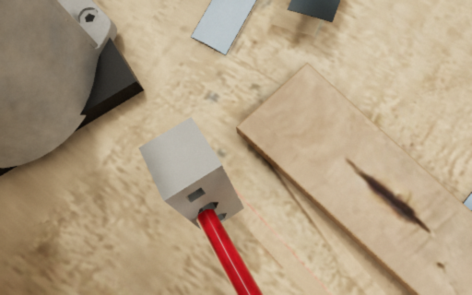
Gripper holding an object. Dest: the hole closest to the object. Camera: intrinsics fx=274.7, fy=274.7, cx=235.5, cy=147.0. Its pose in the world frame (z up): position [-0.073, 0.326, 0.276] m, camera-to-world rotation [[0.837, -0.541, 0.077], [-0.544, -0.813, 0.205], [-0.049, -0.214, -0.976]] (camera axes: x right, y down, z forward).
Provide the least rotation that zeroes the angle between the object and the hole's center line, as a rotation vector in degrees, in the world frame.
[-1, 0, 0]

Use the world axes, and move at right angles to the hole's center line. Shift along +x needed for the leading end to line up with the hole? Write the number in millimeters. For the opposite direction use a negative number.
2.9

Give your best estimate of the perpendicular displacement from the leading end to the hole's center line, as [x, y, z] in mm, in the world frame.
[2.9, 0.3, 1.1]

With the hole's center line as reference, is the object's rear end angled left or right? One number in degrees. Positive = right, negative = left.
0

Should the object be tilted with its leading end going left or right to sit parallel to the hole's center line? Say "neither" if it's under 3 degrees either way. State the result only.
neither

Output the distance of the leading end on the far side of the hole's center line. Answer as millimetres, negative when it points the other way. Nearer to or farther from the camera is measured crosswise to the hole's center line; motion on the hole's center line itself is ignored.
1.5

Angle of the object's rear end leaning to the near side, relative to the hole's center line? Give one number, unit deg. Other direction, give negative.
-1
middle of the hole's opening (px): (208, 208)
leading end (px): (204, 213)
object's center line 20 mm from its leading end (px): (224, 249)
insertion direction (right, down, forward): [-0.50, -0.71, 0.49]

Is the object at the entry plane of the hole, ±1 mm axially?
yes
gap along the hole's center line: 0.4 mm
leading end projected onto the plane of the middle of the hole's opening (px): (203, 212)
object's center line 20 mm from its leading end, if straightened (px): (223, 249)
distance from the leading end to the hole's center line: 3.2 mm
